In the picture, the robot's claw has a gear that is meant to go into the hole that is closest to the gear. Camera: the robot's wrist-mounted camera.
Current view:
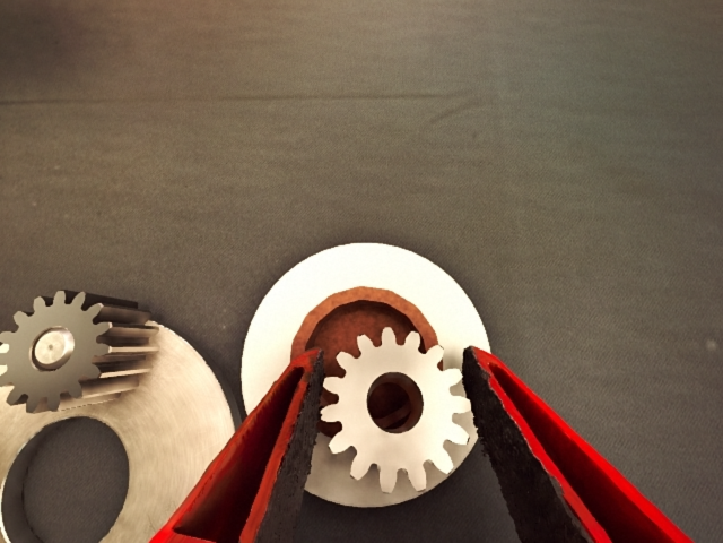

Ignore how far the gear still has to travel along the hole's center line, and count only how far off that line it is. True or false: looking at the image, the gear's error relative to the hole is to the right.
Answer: True

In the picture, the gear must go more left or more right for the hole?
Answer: More left

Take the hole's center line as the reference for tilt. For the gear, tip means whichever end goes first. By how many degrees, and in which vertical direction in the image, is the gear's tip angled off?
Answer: 13° down

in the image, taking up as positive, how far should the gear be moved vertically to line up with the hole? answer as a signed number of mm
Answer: +14 mm

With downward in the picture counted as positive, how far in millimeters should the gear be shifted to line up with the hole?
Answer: -14 mm
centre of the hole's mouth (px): (365, 361)
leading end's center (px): (389, 405)
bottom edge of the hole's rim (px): (365, 430)
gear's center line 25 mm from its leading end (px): (394, 401)

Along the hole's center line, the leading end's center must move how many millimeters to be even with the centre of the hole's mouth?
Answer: Unclear when looking along the axis: roughly 3 to 16 mm. A look from the side would help.
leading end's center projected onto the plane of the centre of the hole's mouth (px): (388, 402)
